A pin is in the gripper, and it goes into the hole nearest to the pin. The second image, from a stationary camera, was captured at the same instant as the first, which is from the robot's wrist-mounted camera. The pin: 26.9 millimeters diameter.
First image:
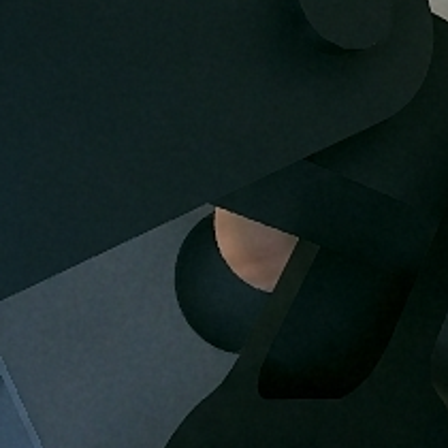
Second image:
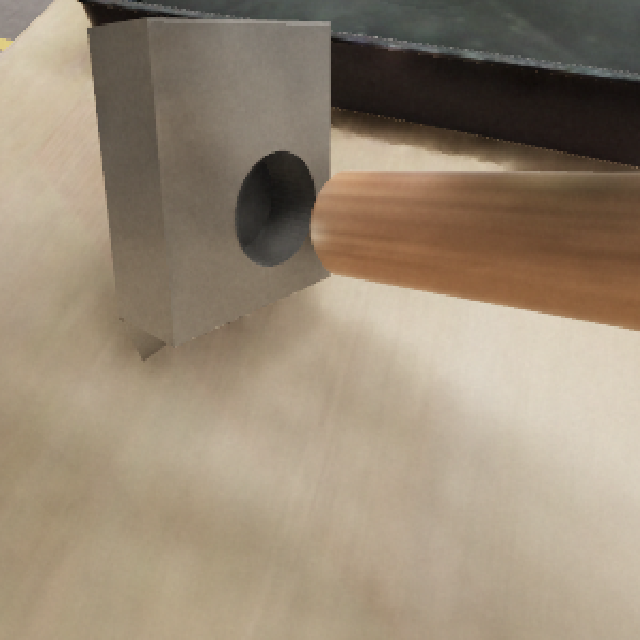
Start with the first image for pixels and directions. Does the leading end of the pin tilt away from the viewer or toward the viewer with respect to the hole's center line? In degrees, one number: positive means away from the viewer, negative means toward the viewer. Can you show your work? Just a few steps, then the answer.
If it were straight, the pin would be seen about 31° from end-on
It's seen about 25° from end-on
Its tail end leans 31 - 25 = 6° toward the viewer, so its leading end points away from the viewer
Answer: +6
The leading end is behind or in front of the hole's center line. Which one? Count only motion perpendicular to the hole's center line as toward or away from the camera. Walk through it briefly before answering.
The first image: leading end at (278, 225), hole at (247, 278)
The second image: leading end at (340, 222), hole at (278, 209)
Let g be the gap along the axis, d the offset away from the first image's camera, and s the offset downward in the first image
s ≈ -8.6 mm
In the first image it looks 7.8 mm out along the axis: 0.48 g + 0.88 d + 0.04 s = 7.8
In the second image it looks 16.4 mm out along the axis: 0.75 g + 0.13 d - 0.65 s = 16.4
Solving: g = 14.1 mm, d = 1.5 mm
Answer: Behind
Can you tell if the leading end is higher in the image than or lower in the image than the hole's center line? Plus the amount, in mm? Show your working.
Leading end at (278, 225), hole at (247, 278)
Gap along the axis ≈ 14.1 mm
Pushed straight in, it lands at (243, 236)
Its miss has a component of 41.6 px toward the top of the picture
Scale that way ≈ 4.84 px/mm
Offset = 41.6 / 4.84 = 8.6 mm
Answer: Higher, 8.6 mm
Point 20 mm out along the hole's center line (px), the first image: (299, 265)
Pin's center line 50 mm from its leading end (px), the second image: (557, 243)
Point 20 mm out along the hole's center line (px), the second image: (339, 222)
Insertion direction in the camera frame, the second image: [-0.67, -0.16, 0.72]
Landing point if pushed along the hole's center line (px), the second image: (298, 213)
